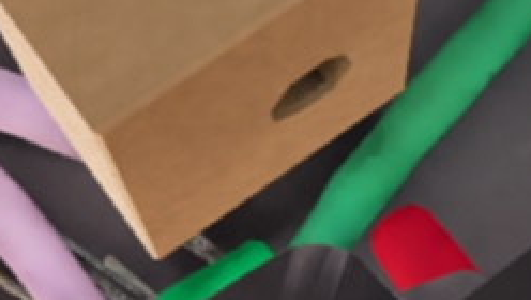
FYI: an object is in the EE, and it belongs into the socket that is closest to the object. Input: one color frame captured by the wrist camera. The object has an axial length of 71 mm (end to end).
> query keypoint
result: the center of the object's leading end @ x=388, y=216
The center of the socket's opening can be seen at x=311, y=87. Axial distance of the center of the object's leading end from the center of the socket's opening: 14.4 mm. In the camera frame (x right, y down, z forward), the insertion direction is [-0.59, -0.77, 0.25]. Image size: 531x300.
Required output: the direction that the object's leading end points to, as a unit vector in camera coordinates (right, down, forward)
[-0.54, -0.77, 0.34]
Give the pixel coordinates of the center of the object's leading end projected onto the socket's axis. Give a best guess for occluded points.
x=408, y=213
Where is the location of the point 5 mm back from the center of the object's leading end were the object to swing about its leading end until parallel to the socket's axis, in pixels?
x=424, y=263
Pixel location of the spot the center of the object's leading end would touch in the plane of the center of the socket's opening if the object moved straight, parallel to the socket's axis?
x=288, y=87
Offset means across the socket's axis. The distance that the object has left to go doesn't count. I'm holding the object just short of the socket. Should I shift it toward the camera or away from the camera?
I should shift it away from the camera.
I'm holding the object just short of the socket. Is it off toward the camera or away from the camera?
It's off toward the camera.
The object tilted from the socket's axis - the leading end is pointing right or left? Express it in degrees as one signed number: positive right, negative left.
2
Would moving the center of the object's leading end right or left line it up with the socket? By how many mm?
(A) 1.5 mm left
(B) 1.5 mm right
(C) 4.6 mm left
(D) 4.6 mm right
B
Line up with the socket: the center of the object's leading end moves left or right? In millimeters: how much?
right, 1.5 mm
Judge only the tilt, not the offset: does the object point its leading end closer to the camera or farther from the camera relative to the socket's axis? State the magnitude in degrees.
farther, 6°
